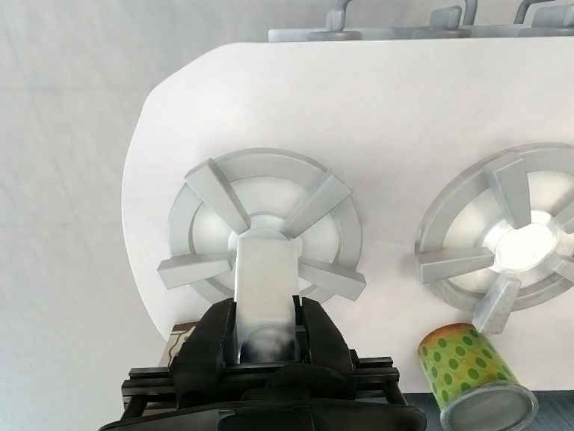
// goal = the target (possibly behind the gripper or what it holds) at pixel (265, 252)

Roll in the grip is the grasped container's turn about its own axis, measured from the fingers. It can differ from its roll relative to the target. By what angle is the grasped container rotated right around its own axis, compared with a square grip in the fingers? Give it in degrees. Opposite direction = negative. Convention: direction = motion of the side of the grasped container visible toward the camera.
7
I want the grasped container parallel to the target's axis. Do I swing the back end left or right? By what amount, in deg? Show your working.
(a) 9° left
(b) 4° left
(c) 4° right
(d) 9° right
Leading end at (264, 261)
50 mm back along its center line: (265, 329)
If it were straight, that would be at (259, 323)
The difference has a component of 6.9 px right
At about 2.07 px/mm, that's 6.9 / 2.07 = 3.3 mm
Its back end leans asin(3.3 / 50) = 4° that way, so its leading end points left
=> b
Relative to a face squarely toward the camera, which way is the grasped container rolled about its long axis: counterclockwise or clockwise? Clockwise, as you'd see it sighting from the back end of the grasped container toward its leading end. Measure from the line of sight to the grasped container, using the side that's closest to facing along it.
Clockwise
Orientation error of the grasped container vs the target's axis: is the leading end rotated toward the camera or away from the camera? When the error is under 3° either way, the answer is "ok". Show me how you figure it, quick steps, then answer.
If it were straight, the grasped container would be seen about 36° from end-on
It's seen about 41° from end-on
Its back end leans 41 - 36 = 5° away from the camera, so its leading end points toward the camera
=> Toward
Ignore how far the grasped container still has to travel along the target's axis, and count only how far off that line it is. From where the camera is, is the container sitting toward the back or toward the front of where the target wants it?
front
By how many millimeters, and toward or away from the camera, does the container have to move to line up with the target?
3.2 mm away from the camera.
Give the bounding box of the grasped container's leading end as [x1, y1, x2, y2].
[234, 236, 297, 283]
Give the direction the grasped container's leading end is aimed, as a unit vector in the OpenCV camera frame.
[-0.06, -0.54, 0.84]
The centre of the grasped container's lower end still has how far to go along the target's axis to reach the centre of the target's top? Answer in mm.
14.6 mm
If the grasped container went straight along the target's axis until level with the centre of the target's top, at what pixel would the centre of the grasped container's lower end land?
(266, 248)
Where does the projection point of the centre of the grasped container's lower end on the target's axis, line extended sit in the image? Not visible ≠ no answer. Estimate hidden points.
(263, 265)
